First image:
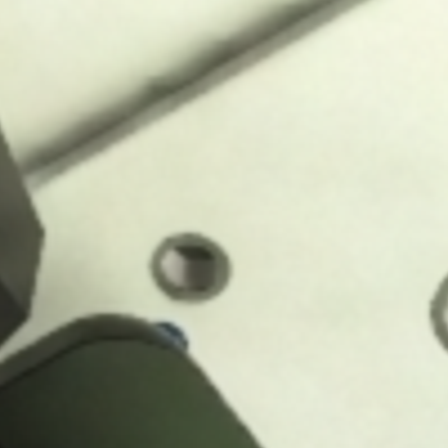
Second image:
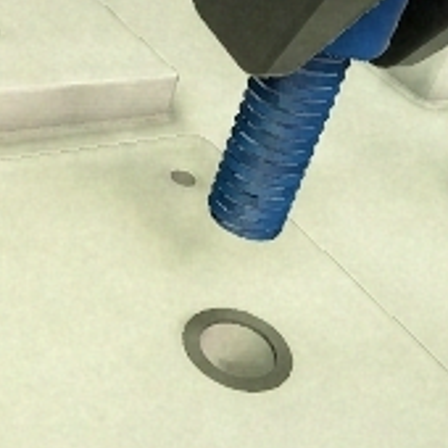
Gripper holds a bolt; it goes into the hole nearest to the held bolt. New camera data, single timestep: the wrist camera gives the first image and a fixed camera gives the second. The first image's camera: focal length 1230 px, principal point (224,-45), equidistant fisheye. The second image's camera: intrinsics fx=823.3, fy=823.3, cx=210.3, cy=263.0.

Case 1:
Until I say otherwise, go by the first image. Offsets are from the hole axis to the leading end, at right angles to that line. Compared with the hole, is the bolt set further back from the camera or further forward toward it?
Further back
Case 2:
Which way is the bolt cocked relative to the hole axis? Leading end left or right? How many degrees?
right, 2°
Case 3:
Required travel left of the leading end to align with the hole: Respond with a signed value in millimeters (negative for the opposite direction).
-1.9
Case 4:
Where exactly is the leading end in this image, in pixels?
(160,343)
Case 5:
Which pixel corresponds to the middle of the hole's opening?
(190,268)
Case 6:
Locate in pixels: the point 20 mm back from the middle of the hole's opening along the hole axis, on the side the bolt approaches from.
(175,339)
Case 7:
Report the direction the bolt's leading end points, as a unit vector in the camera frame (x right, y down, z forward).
[0.11, -0.27, 0.96]
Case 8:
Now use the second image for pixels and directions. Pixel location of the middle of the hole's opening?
(238,347)
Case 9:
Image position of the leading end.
(244,216)
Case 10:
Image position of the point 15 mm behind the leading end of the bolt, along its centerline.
(294,82)
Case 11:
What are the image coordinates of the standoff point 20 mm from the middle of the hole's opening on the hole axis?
(300,203)
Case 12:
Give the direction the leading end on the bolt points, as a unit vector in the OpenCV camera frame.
[-0.28, 0.77, 0.58]
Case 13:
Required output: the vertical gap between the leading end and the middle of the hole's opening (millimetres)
15.4 mm
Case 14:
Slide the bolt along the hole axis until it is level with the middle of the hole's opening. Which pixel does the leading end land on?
(202,324)
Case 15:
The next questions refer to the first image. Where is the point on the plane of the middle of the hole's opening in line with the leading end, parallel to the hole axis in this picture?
(173,289)
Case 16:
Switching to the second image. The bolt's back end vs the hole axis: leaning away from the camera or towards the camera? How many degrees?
away, 2°
